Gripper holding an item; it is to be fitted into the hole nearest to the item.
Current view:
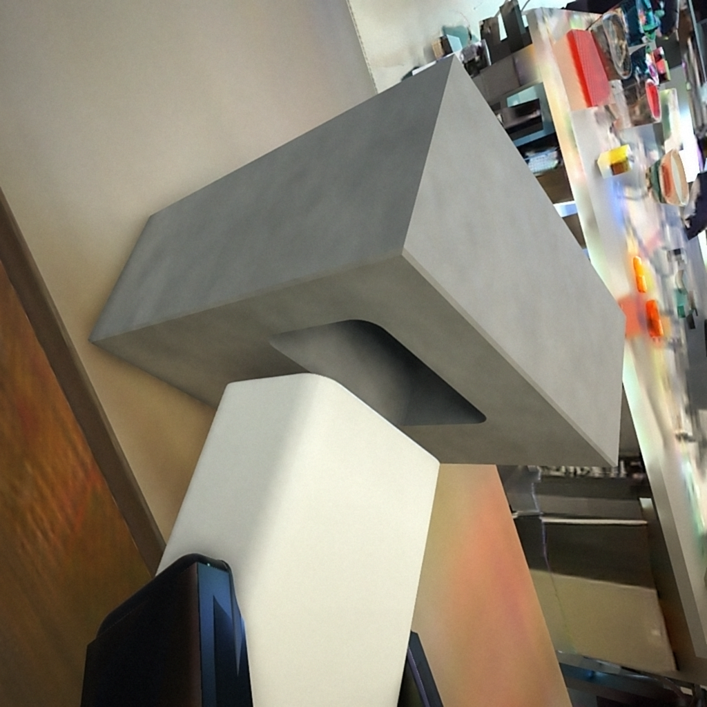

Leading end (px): [340, 424]
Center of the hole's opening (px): [381, 381]
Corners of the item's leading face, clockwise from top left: [219, 380], [321, 368], [450, 464], [352, 461]
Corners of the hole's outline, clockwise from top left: [258, 337], [368, 315], [496, 423], [391, 426]
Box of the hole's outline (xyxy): [258, 315, 496, 426]
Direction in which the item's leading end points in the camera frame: [0.24, -0.87, 0.43]
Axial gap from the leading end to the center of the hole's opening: 9.8 mm
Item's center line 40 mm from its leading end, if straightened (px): [270, 676]
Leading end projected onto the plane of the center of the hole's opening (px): [353, 374]
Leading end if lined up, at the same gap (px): [369, 431]
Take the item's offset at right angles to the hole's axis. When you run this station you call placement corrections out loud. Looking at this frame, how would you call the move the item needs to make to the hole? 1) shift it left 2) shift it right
2
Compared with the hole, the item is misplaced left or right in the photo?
Left
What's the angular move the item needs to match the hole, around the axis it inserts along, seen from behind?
2.3 degrees counterclockwise
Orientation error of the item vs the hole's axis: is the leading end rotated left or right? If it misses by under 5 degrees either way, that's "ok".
ok
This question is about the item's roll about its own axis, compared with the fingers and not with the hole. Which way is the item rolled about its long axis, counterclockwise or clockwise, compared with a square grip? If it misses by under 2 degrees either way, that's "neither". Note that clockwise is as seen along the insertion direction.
neither
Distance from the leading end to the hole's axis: 5.3 mm
